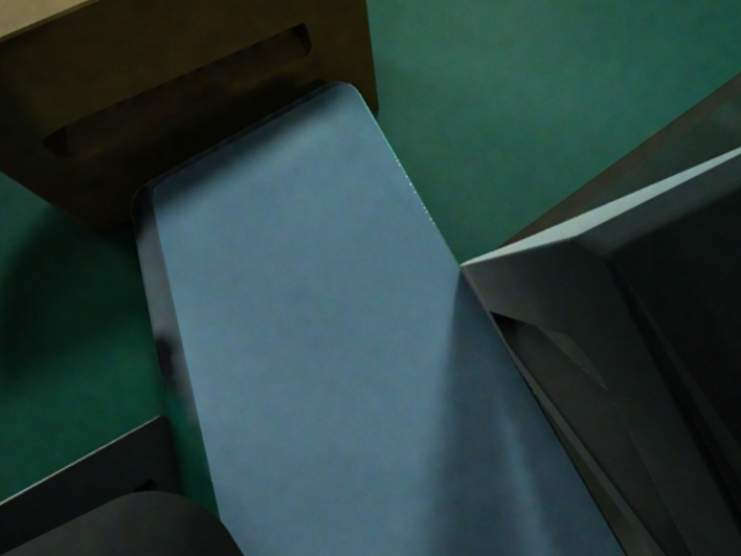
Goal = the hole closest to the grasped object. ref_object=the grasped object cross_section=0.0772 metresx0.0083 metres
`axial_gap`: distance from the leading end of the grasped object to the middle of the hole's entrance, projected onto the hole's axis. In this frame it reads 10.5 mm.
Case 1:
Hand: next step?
Turn the grasped object 8° clockwise, as seen from its back end. Move the grasped object 11.5 mm left and 14.5 mm to the near side. Then guide it straight in.
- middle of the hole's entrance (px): (180, 93)
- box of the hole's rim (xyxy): [43, 27, 309, 154]
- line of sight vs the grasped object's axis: 51°
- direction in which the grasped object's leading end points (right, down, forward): [-0.35, -0.77, 0.53]
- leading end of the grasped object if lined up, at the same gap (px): (188, 120)
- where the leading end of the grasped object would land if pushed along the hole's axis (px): (228, 113)
